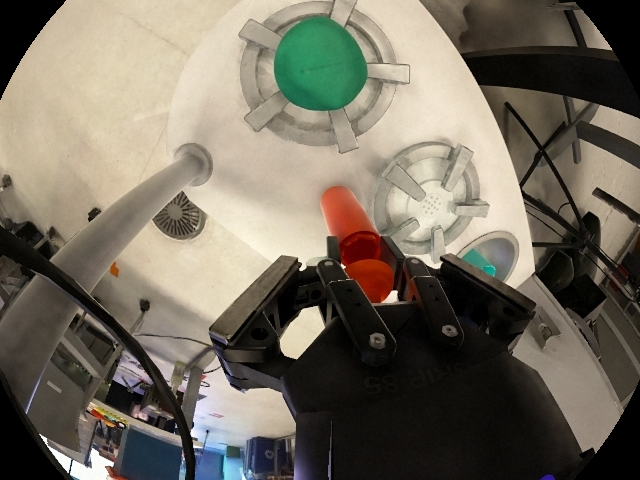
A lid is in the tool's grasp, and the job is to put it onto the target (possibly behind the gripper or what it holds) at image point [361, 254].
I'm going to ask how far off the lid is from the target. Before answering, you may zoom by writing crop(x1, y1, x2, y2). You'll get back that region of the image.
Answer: crop(300, 200, 430, 330)
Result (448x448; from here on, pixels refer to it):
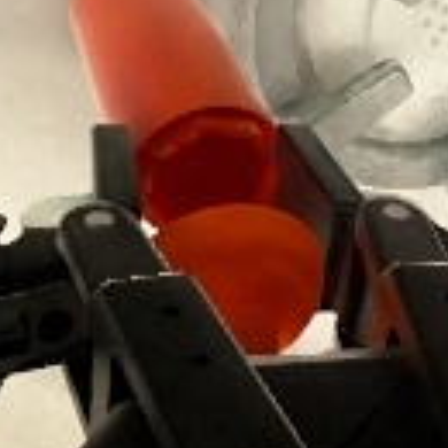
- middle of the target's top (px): [211, 187]
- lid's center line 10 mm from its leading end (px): [233, 322]
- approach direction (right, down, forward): [-0.06, -0.55, 0.83]
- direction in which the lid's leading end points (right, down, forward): [-0.01, -0.56, 0.83]
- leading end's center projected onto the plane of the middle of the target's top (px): [194, 182]

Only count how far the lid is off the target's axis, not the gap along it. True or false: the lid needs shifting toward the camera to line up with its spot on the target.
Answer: False

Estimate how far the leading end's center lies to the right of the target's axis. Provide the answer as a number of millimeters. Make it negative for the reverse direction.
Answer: -3.0

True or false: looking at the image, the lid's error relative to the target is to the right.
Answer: False
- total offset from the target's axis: 4.0 mm
